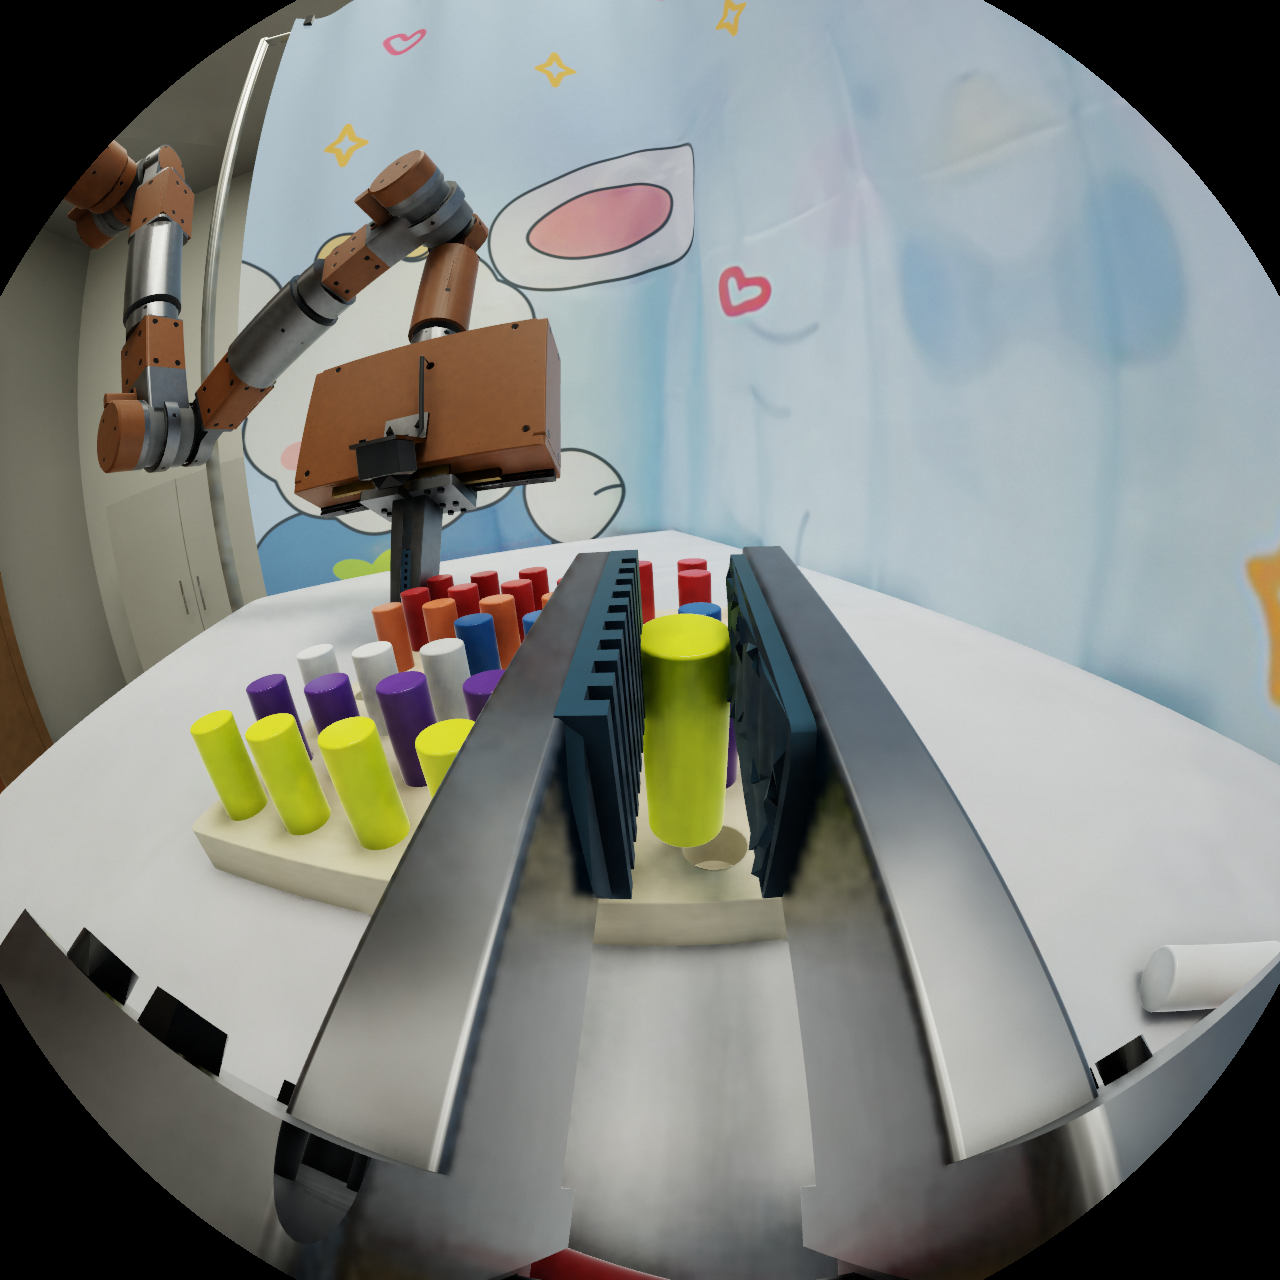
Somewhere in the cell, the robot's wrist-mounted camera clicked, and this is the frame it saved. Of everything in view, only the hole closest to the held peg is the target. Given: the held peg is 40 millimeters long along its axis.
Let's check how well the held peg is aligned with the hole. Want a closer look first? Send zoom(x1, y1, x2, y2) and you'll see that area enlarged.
zoom(510, 550, 940, 980)
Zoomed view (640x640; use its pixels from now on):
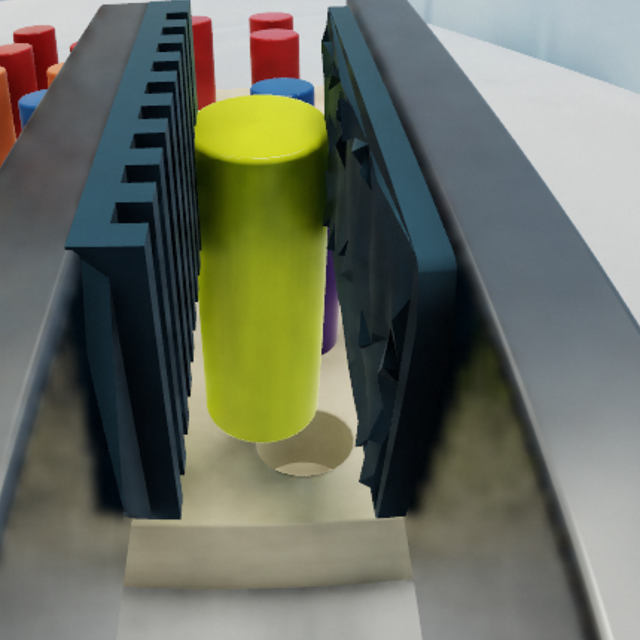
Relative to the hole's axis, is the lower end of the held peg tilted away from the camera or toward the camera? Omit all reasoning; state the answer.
away
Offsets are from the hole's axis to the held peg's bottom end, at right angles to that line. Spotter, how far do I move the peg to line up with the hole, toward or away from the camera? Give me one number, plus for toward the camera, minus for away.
-5.2 mm
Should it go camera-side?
No.
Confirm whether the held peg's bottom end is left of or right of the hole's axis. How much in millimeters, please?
left, 5.7 mm
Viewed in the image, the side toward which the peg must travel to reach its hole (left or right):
Right
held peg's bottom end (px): (262, 402)
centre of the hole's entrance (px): (304, 439)
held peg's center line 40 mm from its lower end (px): (257, 125)
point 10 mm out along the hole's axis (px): (305, 387)
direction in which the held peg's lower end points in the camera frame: [0.06, 0.88, 0.46]
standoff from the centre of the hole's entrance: 11.9 mm
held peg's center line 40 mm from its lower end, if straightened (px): (254, 106)
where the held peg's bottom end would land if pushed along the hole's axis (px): (263, 465)
